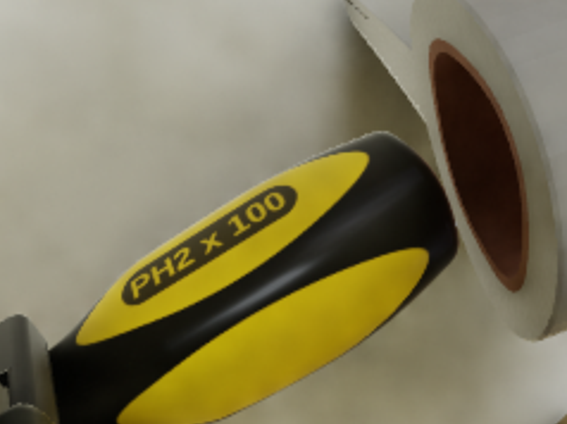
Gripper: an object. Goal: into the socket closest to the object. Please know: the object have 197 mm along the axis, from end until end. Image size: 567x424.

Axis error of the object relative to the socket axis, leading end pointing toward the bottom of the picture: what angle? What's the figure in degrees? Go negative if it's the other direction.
-15
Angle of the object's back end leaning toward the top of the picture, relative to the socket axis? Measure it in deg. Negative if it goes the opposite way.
-15
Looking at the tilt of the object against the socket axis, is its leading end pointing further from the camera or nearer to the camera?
Further
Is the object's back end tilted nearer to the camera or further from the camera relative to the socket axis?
Nearer
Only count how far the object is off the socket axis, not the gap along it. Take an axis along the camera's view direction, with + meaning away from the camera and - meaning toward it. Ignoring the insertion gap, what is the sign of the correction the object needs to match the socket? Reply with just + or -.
-
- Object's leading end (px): (429, 185)
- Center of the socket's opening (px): (476, 164)
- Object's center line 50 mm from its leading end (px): (158, 352)
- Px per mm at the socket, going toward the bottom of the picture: 7.1
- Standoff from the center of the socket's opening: 6.4 mm
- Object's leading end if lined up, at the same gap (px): (438, 177)
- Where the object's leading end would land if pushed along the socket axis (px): (465, 173)
